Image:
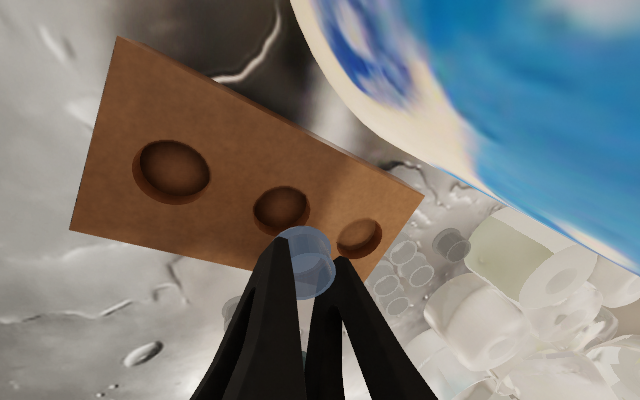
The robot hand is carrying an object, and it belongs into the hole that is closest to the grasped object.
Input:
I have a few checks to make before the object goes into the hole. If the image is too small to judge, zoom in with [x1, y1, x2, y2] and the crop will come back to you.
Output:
[230, 140, 390, 300]
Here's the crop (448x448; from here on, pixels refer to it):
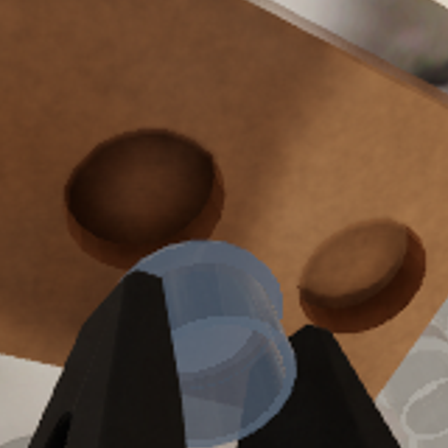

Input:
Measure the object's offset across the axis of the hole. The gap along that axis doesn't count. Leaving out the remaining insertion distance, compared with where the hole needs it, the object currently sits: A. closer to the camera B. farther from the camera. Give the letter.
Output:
B

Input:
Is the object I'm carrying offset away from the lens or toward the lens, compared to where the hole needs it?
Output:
It's offset away from the lens.

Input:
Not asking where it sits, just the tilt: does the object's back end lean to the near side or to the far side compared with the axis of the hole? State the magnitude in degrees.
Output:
0°

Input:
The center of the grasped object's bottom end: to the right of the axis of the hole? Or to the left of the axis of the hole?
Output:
right

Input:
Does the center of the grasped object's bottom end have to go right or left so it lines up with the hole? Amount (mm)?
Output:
1.9 mm left
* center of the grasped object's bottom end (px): [193, 313]
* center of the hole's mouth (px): [146, 203]
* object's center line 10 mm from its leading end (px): [208, 366]
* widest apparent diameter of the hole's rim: 163 px
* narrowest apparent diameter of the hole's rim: 139 px
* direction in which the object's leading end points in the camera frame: [-0.25, -0.44, 0.87]
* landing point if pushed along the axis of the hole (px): [163, 216]
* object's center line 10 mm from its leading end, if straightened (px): [210, 366]
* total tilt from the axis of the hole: 1°
